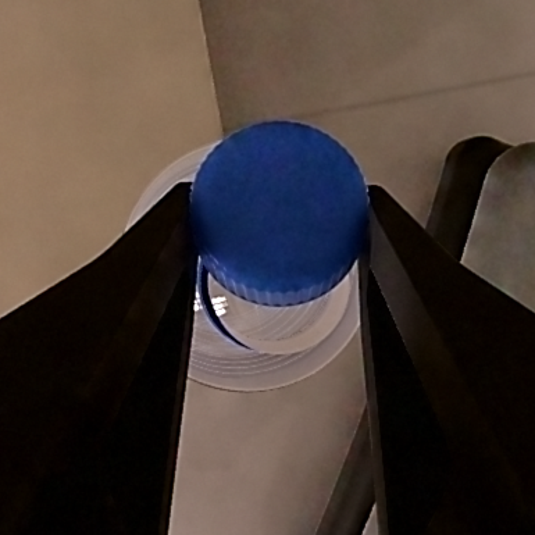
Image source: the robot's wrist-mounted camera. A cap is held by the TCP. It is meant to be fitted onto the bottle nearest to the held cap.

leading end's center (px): [278, 223]
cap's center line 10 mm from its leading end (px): [279, 206]

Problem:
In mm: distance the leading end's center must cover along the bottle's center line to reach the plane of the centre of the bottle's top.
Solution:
Unclear when looking along the axis: about 0 to 11 mm. A side view would help.
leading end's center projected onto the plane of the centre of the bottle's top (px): [272, 222]

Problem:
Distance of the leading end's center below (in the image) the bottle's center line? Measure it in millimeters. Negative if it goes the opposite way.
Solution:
-11.8

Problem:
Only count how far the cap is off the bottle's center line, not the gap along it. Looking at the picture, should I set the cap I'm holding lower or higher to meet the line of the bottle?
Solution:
lower

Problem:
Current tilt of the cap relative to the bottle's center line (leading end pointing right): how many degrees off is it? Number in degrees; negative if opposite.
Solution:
8

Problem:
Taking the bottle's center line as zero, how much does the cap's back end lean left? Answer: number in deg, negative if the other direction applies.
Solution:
8

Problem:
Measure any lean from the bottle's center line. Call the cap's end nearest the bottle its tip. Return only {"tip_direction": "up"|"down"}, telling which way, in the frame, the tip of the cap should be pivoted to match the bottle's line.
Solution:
{"tip_direction": "up"}
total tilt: 18°
